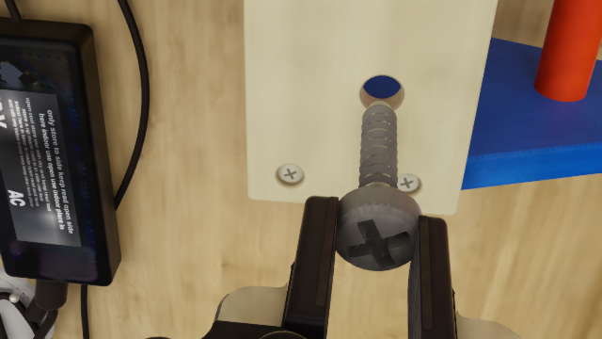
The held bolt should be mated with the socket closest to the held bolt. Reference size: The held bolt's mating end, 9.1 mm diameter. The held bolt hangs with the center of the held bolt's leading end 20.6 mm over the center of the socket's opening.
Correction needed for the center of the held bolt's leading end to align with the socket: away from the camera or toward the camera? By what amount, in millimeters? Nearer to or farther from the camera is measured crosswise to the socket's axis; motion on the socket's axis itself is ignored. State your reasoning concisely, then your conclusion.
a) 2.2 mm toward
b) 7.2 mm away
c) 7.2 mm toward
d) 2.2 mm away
Leading end at (379, 109), socket at (381, 94)
Gap along the axis ≈ 20.6 mm
Pushed straight in, it lands at (380, 73)
Its miss has a component of 21.8 px toward the camera
Scale that way ≈ 3.04 px/mm
Offset = 21.8 / 3.04 = 7.2 mm
So: b
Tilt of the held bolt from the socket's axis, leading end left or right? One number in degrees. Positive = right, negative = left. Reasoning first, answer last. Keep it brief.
Leading end at (379, 109)
50 mm back along its center line: (377, 244)
If it were straight, that would be at (377, 231)
The difference has a component of 0.8 px left
At about 4.77 px/mm, that's 0.8 / 4.77 = 0.2 mm
Its back end leans asin(0.2 / 50) = 0° that way
So: 0
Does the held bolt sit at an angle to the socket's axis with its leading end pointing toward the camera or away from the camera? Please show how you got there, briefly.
Leading end at (379, 109)
50 mm back along its center line: (377, 244)
If it were straight, that would be at (377, 231)
The difference has a component of 13.3 px away from the camera
At about 3.62 px/mm, that's 13.3 / 3.62 = 3.7 mm
Its back end leans asin(3.7 / 50) = 4° that way, so its leading end points toward the camera
So: toward
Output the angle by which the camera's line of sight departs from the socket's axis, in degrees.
29°
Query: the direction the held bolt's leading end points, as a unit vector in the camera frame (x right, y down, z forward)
[0.09, -0.64, 0.77]
